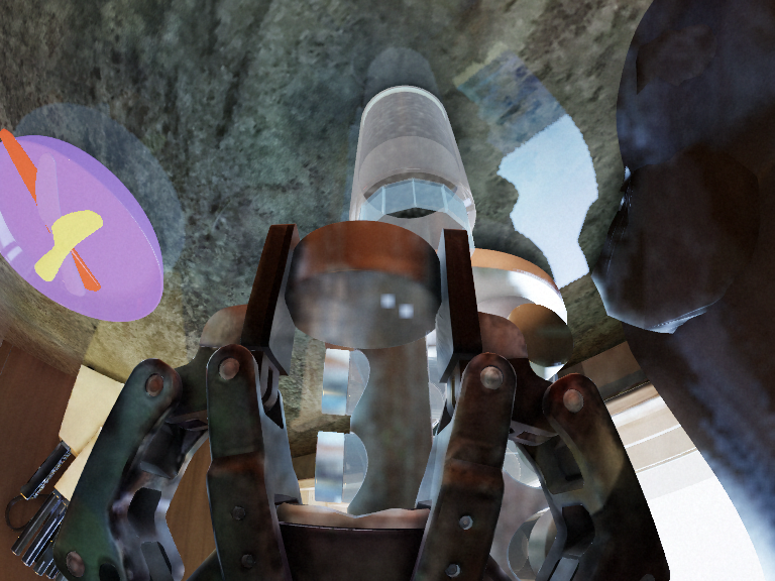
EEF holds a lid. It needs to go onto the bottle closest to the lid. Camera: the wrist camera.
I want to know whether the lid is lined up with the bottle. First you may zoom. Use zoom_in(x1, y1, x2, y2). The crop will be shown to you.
zoom_in(170, 90, 510, 430)
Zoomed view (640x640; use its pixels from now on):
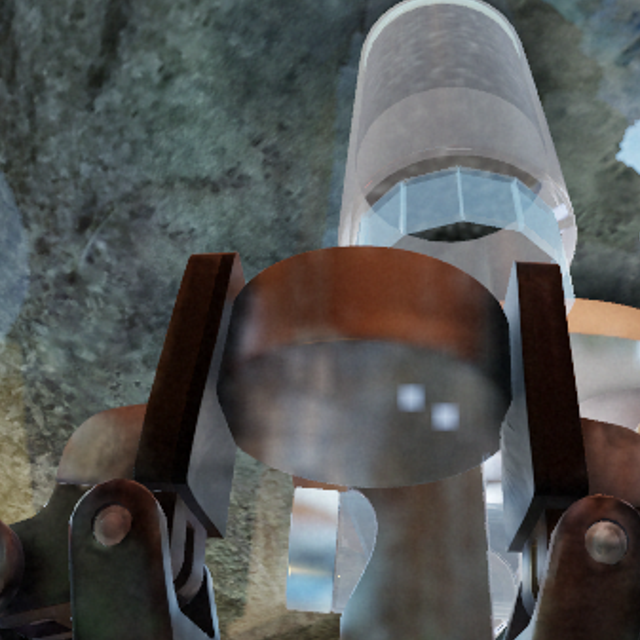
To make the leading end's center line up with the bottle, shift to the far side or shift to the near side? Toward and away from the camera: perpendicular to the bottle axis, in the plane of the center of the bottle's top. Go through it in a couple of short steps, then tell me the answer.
Leading end at [368, 339], bottle at [462, 303]
Gap along the axis ≈ 9.0 mm
Pushed straight on, it lands at [370, 297]
Its miss has a component of 6.9 px to the near side
Scale that way ≈ 4.39 px/mm
Offset = 6.9 / 4.39 = 1.6 mm
=> Far side
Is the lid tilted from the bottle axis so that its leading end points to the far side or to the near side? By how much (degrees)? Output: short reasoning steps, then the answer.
Leading end at [368, 339]
10 mm back along its center line: [365, 395]
If it were straight, that would be at [366, 391]
The difference has a component of 4.6 px to the far side
At about 4.27 px/mm, that's 4.6 / 4.27 = 1.1 mm
Its rear end leans asin(1.1 / 10) = 6° that way, so its leading end points to the near side
=> 6 degrees to the near side
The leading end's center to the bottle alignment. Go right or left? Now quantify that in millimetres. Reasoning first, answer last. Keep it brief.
Leading end at [368, 339], bottle at [462, 303]
Gap along the axis ≈ 9.0 mm
Pushed straight on, it lands at [370, 297]
Its miss has a component of 91.7 px left
Scale that way ≈ 6.2 px/mm
Offset = 91.7 / 6.2 = 14.8 mm
=> 14.8 mm right
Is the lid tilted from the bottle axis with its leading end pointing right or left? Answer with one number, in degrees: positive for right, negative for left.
1
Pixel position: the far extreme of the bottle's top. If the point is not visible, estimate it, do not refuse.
[458, 375]
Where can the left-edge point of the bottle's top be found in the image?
[349, 305]
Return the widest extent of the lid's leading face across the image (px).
280
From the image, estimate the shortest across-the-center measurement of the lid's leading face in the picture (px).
167
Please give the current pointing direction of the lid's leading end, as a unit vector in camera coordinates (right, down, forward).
[0.02, -0.84, 0.54]
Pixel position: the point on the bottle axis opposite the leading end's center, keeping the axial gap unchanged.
[465, 345]
